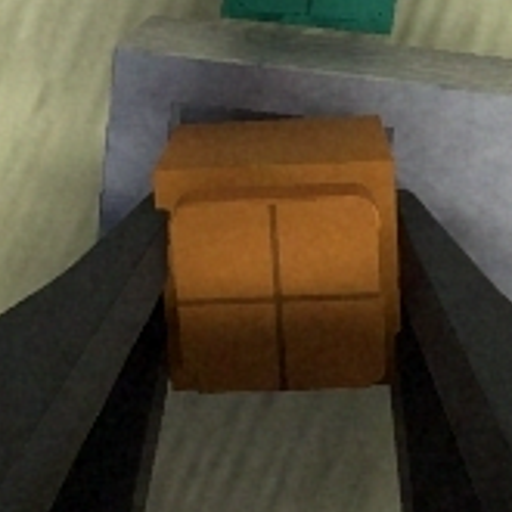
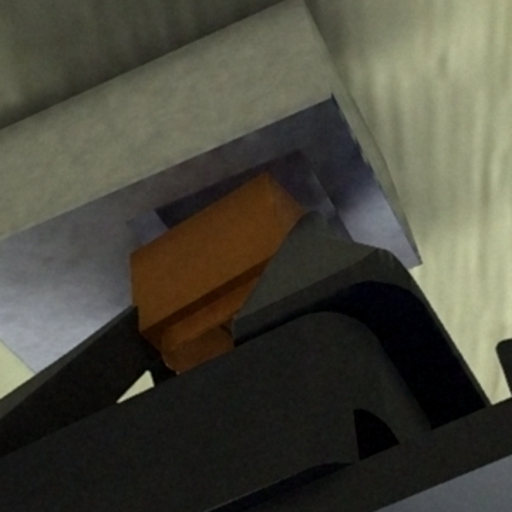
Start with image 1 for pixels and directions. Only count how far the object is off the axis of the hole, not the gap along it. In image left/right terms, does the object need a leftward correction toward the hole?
Yes
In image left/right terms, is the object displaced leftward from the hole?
No
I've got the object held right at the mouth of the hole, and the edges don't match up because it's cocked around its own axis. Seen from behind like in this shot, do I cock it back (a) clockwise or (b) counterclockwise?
a
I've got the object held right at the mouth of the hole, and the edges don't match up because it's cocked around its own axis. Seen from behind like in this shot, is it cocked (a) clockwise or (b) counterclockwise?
b
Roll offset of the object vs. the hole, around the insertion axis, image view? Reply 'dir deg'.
ccw 10
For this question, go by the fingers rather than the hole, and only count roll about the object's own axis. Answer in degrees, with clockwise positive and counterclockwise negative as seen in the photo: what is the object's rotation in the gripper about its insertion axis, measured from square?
-5°
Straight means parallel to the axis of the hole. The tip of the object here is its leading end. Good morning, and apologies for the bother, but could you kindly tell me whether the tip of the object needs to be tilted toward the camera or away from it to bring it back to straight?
Away
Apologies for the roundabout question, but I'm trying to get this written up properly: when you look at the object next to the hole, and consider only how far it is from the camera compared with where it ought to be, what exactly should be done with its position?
Move it farther from the camera
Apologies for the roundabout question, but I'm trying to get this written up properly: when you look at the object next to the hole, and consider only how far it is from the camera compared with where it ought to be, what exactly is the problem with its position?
It's too close to the camera
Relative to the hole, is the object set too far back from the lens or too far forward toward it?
Too far forward toward the lens, 1.6 mm.
